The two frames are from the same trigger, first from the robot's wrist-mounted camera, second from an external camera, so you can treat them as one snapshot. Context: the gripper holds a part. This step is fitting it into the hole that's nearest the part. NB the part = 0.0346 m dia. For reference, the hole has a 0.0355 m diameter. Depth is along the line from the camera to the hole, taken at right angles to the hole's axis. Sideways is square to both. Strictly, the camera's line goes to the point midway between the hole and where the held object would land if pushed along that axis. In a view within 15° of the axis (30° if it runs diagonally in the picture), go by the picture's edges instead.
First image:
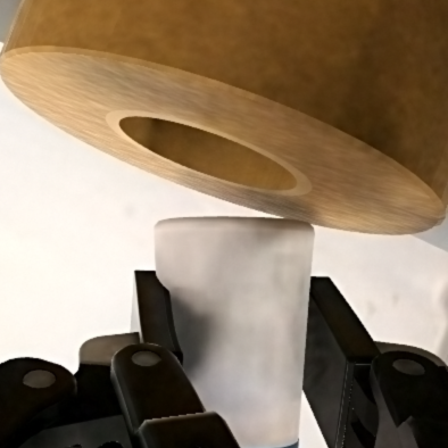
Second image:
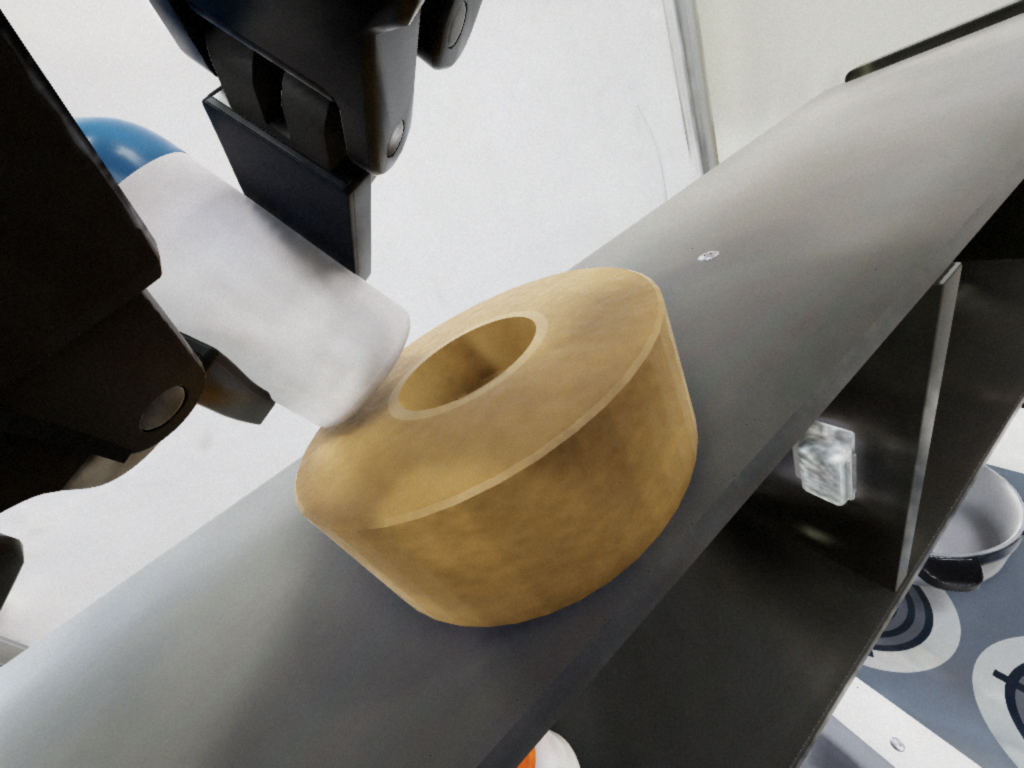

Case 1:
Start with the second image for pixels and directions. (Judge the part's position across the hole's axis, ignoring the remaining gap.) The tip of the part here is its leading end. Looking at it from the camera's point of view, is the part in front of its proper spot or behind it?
behind
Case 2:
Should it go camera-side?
Yes.
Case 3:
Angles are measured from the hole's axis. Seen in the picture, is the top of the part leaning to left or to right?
left
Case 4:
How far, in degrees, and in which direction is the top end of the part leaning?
19° to the left
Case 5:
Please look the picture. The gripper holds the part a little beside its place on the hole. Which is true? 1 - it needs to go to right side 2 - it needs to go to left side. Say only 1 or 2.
1
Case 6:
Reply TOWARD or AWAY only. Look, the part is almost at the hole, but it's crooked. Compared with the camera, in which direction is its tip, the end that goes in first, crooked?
AWAY
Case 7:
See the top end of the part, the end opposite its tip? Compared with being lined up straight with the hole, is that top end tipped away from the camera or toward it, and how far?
Toward the camera, 7 degrees.
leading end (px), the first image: [232, 221]
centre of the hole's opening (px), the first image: [205, 155]
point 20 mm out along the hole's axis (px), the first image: [168, 253]
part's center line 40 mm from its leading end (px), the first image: [229, 404]
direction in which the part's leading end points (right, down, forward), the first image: [0.02, -1.00, 0.04]
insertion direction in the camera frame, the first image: [0.36, -0.93, 0.05]
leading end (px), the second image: [367, 367]
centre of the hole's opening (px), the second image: [465, 358]
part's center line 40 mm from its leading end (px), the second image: [174, 246]
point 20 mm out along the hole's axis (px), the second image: [416, 279]
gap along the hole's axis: 6.8 mm
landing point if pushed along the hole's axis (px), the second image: [384, 388]
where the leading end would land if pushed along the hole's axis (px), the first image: [243, 192]
